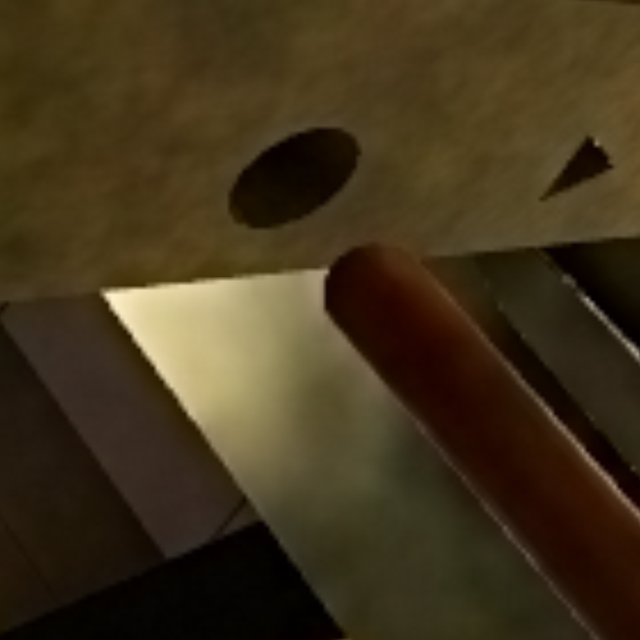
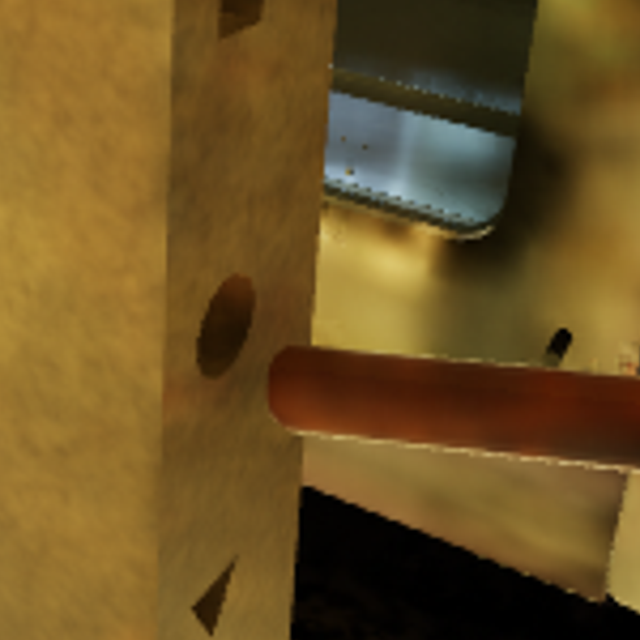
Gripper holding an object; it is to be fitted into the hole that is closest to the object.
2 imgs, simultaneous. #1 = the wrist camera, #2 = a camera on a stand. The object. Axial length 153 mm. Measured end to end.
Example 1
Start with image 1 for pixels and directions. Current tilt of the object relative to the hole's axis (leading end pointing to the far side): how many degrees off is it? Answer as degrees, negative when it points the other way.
14
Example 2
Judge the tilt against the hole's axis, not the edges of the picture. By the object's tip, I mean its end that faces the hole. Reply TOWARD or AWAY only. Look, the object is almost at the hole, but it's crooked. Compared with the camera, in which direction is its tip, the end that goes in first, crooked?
AWAY
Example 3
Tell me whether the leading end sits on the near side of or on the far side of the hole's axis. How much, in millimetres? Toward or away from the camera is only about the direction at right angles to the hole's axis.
far side, 4 mm
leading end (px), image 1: [361, 275]
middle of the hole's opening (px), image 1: [295, 179]
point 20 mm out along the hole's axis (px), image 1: [433, 360]
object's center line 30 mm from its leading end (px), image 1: [560, 512]
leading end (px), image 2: [276, 385]
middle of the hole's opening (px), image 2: [226, 325]
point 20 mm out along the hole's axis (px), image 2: [388, 383]
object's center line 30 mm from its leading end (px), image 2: [557, 411]
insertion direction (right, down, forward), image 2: [-0.89, -0.22, 0.41]
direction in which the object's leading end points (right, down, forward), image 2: [-0.95, -0.02, 0.30]
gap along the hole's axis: 8 mm
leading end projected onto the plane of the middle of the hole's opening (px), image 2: [211, 360]
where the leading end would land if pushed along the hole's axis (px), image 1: [305, 202]
